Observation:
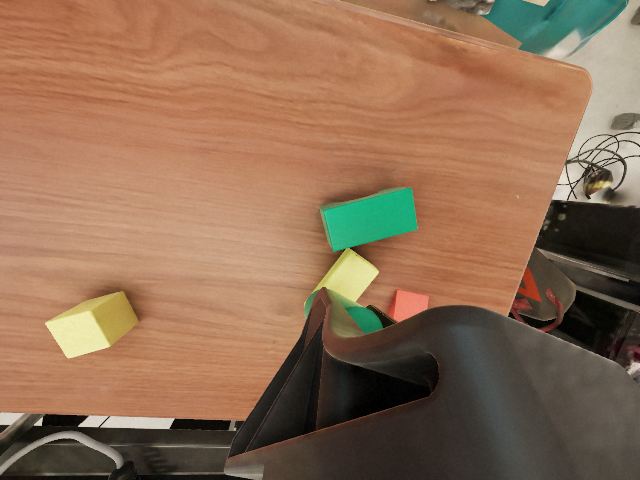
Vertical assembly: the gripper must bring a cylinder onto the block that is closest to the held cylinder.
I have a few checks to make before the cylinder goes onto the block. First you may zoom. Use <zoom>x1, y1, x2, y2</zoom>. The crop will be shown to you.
<zoom>200, 200, 400, 400</zoom>
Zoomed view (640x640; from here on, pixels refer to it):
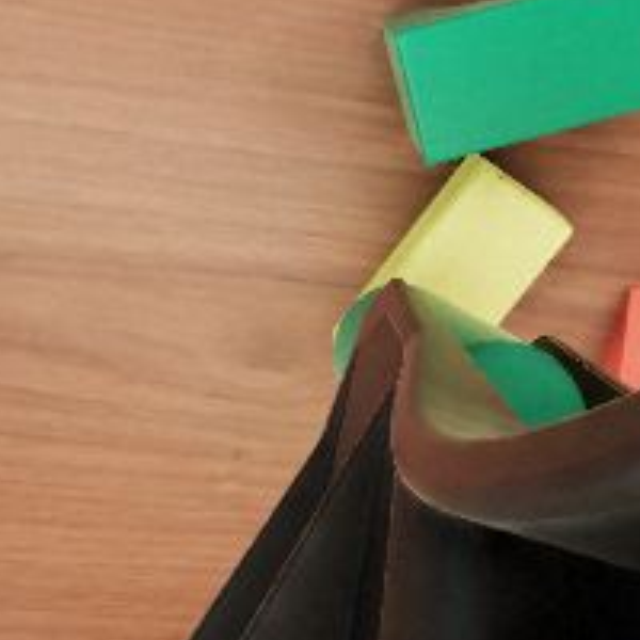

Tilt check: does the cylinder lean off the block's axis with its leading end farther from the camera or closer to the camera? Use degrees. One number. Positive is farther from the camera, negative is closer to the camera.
13

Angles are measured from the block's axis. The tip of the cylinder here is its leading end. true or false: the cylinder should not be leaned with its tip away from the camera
true

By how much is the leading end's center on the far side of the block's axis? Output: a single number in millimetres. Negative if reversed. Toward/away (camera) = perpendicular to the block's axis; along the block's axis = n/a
3.4

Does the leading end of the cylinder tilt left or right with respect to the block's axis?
left

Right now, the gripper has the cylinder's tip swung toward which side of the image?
Left
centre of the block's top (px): (453, 296)
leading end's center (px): (396, 348)
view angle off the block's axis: 29 deg
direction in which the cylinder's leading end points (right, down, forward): [-0.23, 0.04, 0.97]
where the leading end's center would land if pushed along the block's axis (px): (392, 328)
